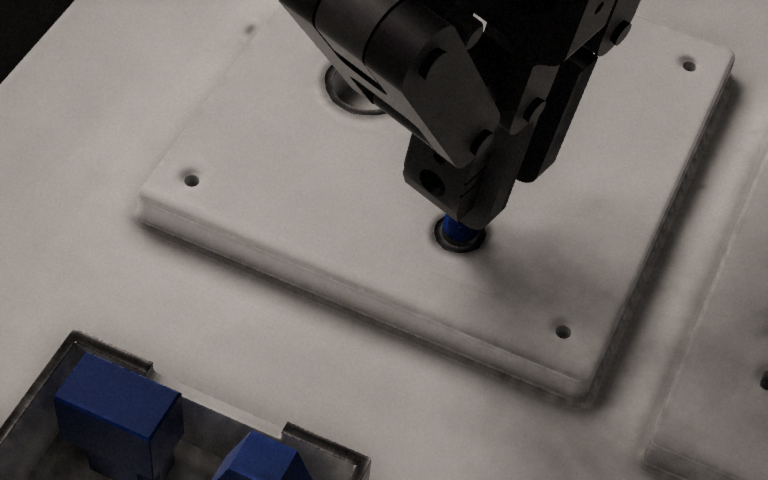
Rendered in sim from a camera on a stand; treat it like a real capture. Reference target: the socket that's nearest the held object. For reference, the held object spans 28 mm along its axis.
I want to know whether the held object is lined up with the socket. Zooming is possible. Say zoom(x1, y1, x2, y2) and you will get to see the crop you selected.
zoom(410, 160, 510, 260)
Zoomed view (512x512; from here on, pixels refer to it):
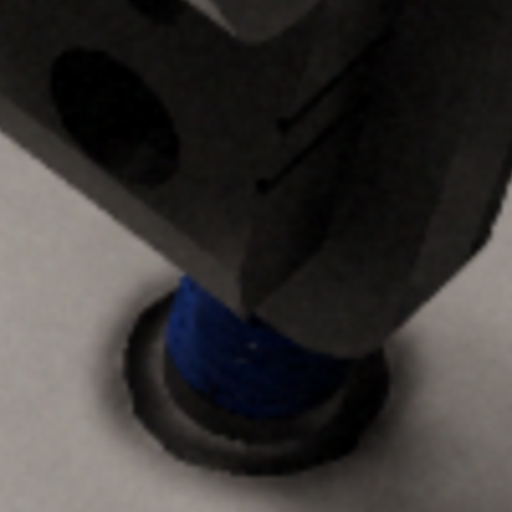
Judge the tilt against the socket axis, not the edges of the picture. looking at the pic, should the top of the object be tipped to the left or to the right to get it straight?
left
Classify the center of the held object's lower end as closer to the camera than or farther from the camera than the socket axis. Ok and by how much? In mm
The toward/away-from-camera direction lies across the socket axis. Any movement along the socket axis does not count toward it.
Farther, 0.5 mm
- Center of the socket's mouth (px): [254, 371]
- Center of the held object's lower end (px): [258, 347]
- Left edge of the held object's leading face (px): [166, 326]
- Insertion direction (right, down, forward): [-0.07, 0.62, 0.78]
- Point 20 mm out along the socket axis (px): [306, 71]
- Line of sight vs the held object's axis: 36.7 degrees
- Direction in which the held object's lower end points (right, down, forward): [-0.14, 0.56, 0.81]
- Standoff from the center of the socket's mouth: 1.1 mm
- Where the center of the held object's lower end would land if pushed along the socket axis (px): [255, 363]
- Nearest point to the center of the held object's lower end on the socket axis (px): [257, 355]
